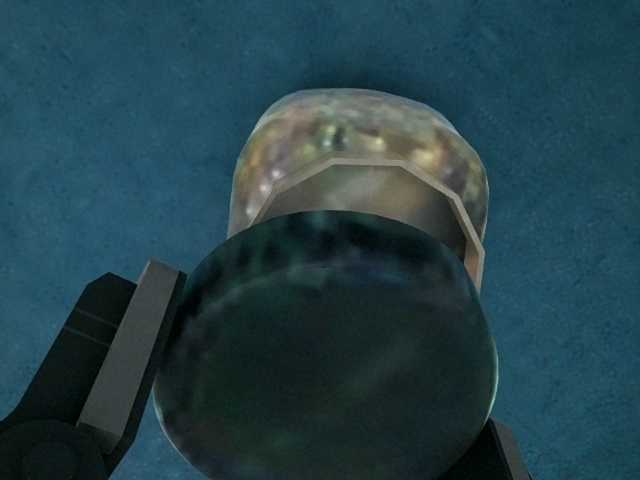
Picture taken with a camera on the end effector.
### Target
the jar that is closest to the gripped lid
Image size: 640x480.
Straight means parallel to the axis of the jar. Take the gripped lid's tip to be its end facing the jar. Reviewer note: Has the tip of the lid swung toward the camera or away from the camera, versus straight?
The tip has swung 14.1° toward the camera.
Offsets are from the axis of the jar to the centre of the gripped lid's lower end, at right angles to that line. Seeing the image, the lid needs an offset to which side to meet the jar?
The right
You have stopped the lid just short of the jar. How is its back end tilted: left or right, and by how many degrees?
Left, 2.2°
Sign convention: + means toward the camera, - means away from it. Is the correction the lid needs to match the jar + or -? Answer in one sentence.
The correction is +.
